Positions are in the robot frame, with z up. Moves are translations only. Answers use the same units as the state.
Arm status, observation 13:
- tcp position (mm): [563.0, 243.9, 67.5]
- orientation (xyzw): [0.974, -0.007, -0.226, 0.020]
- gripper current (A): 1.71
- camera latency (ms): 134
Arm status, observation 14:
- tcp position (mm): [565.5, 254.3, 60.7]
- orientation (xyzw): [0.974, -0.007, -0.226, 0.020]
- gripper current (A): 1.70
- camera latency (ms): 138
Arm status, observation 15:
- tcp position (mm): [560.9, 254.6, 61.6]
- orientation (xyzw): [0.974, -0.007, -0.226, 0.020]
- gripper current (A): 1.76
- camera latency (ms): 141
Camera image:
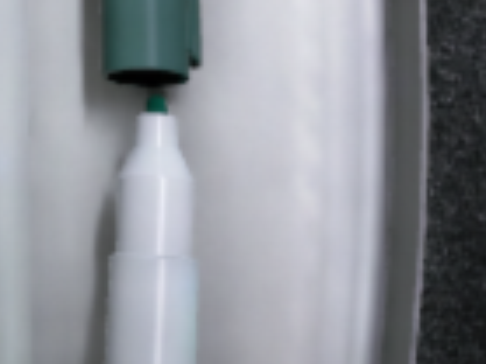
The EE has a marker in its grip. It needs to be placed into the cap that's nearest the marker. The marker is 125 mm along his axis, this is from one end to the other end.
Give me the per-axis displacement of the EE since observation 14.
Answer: [-4.6, 0.3, 0.9]
